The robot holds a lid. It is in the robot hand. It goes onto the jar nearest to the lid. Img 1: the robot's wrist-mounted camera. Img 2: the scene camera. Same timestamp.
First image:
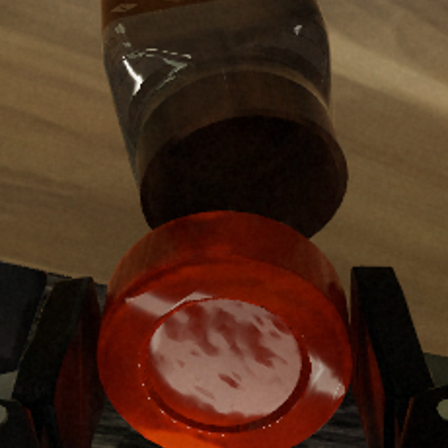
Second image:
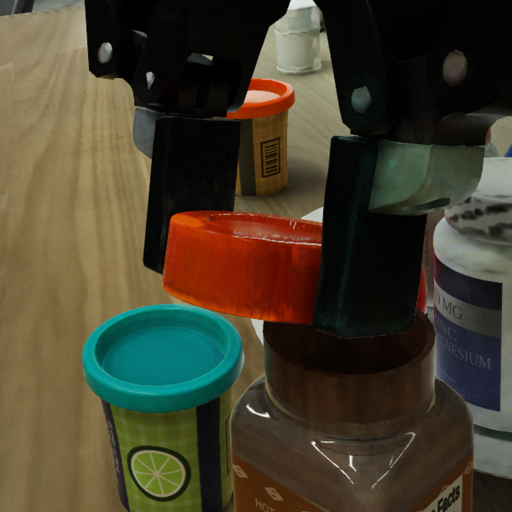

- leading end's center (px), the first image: [226, 319]
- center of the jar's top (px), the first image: [246, 191]
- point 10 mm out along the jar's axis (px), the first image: [255, 231]
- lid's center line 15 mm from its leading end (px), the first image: [224, 368]
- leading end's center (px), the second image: [264, 297]
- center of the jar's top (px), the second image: [347, 328]
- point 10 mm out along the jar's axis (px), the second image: [346, 288]
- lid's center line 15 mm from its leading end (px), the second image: [270, 227]
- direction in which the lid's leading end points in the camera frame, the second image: [-0.09, 1.00, 0.02]
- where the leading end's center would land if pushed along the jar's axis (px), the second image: [267, 350]
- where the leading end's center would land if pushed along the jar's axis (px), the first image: [216, 265]
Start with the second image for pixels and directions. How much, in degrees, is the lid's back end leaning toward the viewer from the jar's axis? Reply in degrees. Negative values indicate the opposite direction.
-19
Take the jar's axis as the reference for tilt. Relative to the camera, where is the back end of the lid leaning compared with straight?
Away from the camera
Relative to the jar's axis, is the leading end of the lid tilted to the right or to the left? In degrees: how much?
left, 8°
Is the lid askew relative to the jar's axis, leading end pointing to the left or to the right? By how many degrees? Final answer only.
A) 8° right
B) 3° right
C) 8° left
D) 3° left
C
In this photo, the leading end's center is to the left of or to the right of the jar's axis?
left
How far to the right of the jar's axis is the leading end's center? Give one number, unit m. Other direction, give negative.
-0.017
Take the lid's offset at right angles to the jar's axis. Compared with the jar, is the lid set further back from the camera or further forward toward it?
Further forward
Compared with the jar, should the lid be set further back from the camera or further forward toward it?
Further back
